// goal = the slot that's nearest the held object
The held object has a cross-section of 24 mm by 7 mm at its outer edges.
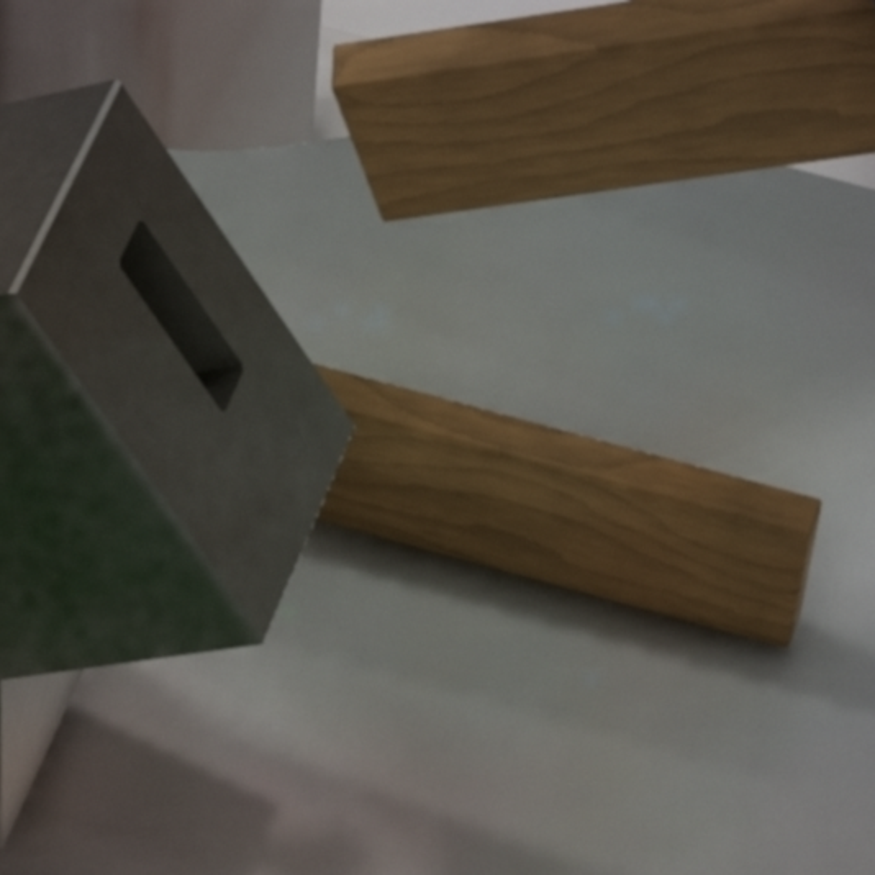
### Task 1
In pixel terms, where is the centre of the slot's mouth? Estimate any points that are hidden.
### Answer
[182, 316]

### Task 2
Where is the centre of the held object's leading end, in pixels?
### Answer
[357, 134]

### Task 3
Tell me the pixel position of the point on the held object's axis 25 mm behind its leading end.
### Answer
[575, 103]

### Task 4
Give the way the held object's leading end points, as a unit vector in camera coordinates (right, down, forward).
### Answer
[-0.97, 0.13, 0.22]

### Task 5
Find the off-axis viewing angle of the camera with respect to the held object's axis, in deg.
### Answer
78

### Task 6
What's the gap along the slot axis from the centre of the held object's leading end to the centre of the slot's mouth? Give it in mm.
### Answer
30 mm

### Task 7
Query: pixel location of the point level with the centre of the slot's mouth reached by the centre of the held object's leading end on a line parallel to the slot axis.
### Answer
[141, 179]

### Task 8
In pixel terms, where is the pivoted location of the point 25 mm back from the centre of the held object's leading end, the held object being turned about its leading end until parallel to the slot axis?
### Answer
[546, 95]

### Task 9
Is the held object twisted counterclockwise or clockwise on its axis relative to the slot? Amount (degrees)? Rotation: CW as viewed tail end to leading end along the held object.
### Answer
10° counterclockwise

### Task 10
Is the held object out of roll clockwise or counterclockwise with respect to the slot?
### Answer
counterclockwise

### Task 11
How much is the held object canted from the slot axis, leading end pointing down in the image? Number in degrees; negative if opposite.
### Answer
-3

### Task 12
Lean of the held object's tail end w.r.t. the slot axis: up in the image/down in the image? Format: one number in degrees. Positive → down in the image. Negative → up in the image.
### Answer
3

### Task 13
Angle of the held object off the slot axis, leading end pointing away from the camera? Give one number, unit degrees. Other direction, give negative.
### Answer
-21

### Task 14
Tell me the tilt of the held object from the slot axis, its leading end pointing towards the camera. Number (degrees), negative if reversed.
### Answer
21

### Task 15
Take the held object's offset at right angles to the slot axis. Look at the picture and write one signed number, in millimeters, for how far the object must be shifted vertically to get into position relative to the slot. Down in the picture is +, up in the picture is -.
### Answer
+17 mm

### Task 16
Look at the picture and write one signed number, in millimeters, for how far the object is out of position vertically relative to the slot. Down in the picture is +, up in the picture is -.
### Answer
-17 mm

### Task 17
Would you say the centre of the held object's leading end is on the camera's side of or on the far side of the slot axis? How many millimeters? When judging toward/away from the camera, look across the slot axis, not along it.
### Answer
3 mm to the camera's side
